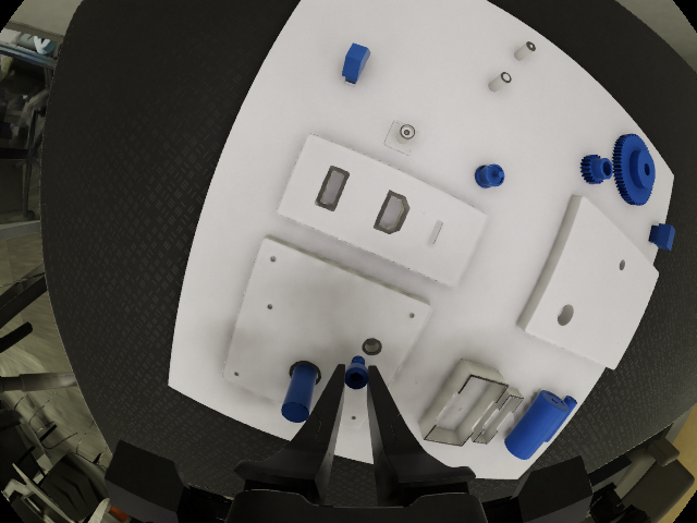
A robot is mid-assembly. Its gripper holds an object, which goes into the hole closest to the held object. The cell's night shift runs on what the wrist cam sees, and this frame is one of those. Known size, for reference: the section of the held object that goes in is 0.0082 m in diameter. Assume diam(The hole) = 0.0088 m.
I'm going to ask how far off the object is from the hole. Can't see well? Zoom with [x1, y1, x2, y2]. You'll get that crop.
[290, 310, 400, 420]
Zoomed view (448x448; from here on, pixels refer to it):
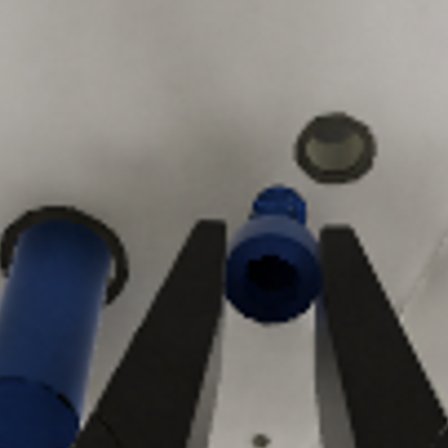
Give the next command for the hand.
Tilt the object's back end 2° to the right and 13° away from the viewer, pivoting on its leading end. Shift the object 9.3 mm to the right and 4.5 mm toward the viewer. Then push it straight in.
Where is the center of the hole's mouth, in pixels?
x=335, y=150
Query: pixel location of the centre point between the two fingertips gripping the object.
x=264, y=244
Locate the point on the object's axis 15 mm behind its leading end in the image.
x=275, y=245
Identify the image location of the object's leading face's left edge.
x=251, y=212
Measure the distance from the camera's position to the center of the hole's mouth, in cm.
18.5 cm
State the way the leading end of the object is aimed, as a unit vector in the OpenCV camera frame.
[0.07, 0.02, 1.00]
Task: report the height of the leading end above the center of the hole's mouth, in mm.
8.9
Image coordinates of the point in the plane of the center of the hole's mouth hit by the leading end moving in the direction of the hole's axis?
x=278, y=180
